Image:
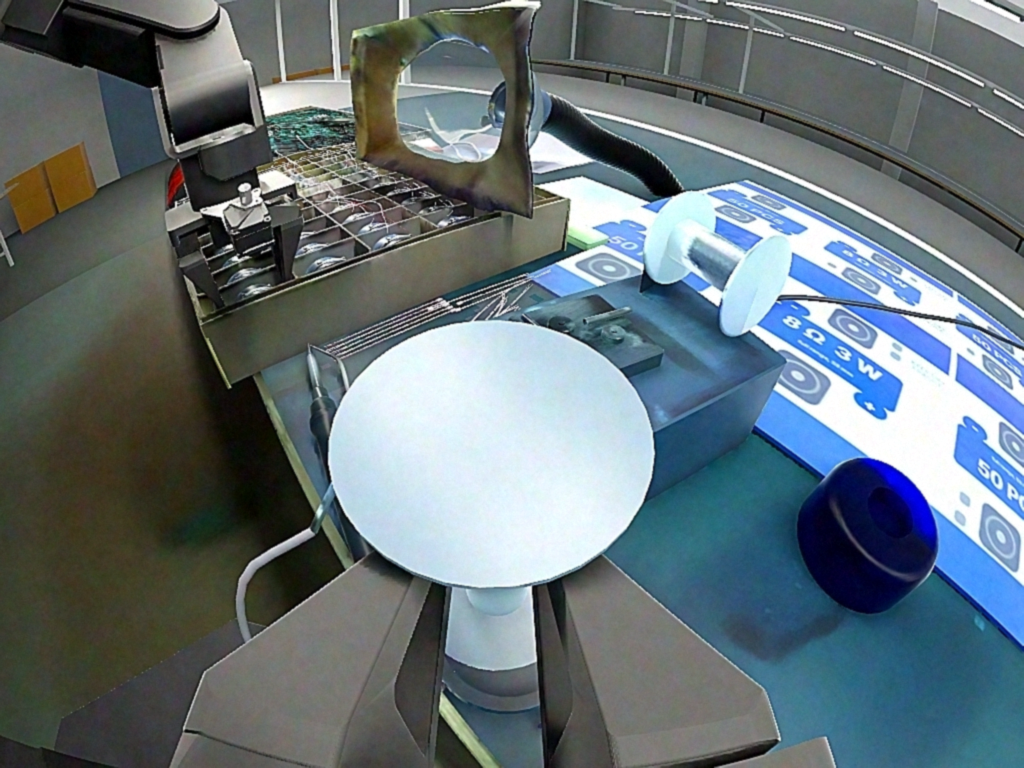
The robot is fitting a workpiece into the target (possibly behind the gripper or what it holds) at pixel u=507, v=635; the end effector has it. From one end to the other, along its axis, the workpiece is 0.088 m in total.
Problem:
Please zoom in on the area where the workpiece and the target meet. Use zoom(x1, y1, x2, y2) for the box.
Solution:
zoom(190, 188, 770, 768)
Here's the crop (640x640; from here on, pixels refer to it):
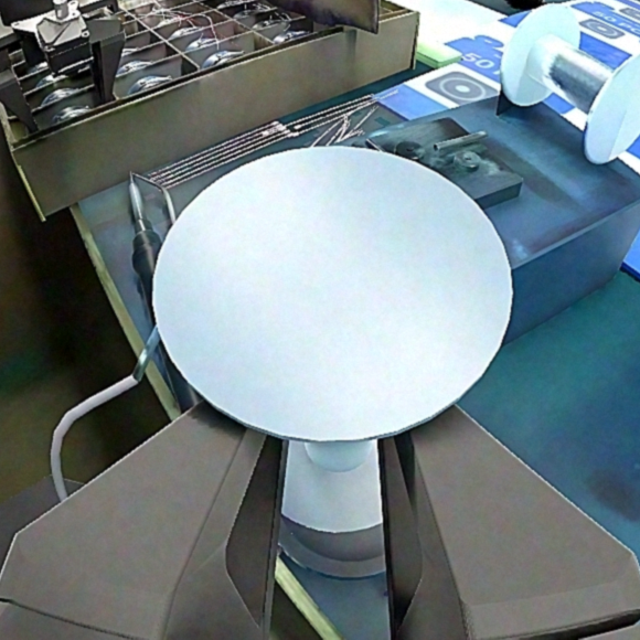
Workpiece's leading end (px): [338, 442]
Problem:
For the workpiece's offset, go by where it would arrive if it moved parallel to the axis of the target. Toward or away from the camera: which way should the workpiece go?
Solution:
Away from the camera
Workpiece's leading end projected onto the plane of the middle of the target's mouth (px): [337, 507]
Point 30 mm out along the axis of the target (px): [351, 473]
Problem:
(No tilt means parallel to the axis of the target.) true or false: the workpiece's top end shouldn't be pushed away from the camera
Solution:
false
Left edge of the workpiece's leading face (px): [246, 434]
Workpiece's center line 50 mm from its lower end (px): [337, 373]
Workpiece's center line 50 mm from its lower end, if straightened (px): [339, 356]
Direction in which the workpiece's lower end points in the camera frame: [-0.02, 0.68, 0.73]
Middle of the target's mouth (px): [350, 493]
